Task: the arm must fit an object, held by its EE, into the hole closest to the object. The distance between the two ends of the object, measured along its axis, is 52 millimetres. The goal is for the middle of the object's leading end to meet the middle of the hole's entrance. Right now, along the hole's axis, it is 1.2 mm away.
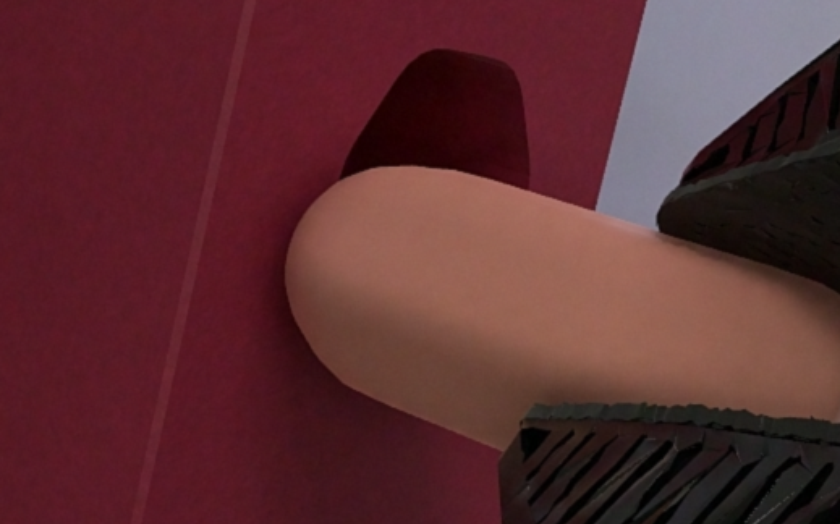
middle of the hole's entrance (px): (440,186)
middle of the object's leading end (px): (340,254)
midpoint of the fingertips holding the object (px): (621,348)
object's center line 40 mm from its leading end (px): (723,390)
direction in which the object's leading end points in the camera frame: [-0.83, -0.26, 0.49]
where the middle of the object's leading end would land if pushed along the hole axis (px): (330,251)
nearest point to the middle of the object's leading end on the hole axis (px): (450,189)
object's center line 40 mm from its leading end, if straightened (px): (724,399)
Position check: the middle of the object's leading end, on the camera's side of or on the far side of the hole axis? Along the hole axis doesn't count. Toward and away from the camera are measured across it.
camera's side
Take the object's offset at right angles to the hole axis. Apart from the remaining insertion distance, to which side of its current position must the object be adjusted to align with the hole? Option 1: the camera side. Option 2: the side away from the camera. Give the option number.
2
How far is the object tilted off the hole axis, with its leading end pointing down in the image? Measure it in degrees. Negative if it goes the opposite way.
+0.8
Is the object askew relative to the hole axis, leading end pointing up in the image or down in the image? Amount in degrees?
down, 0.8°
